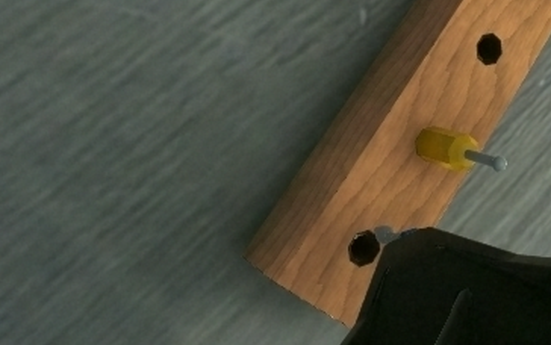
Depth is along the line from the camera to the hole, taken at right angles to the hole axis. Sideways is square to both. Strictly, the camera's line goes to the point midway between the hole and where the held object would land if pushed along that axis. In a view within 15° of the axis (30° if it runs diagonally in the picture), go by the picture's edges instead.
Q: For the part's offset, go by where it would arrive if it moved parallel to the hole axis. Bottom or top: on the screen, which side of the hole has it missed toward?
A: top
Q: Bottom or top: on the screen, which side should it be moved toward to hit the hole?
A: bottom
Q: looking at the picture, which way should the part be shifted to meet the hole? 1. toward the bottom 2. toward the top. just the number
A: 1
